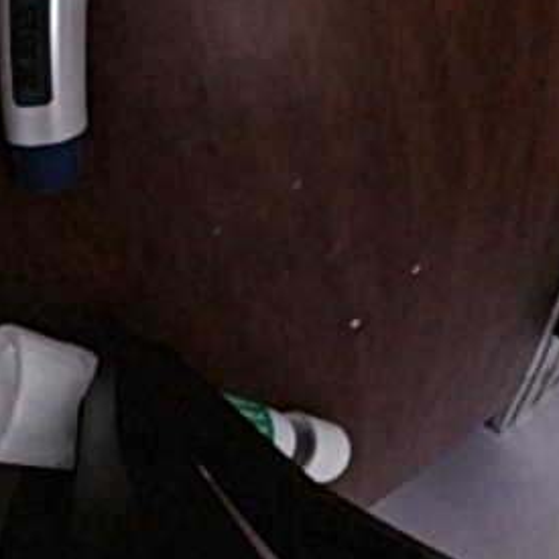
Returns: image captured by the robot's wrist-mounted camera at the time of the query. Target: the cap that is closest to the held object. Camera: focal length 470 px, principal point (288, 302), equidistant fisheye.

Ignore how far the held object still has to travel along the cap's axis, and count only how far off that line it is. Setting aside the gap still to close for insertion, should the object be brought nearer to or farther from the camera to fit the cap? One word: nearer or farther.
farther
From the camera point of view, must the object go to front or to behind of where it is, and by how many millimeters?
To behind, 2.5 mm
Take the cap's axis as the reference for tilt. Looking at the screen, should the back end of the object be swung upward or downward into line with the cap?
upward
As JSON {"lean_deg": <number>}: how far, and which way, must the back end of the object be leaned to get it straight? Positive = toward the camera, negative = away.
{"lean_deg": -4}
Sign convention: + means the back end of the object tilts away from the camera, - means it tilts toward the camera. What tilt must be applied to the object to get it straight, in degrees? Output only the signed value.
+4
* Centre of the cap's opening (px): (286, 444)
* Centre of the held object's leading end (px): (270, 441)
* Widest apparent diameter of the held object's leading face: 58 px
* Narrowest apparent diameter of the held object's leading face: 50 px
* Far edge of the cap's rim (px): (262, 439)
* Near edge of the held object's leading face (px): (296, 446)
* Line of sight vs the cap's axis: 33 degrees
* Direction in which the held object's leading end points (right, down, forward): [0.47, 0.31, 0.82]
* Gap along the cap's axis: 11.2 mm
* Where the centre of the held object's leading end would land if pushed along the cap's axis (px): (293, 445)
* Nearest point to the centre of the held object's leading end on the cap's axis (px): (263, 439)
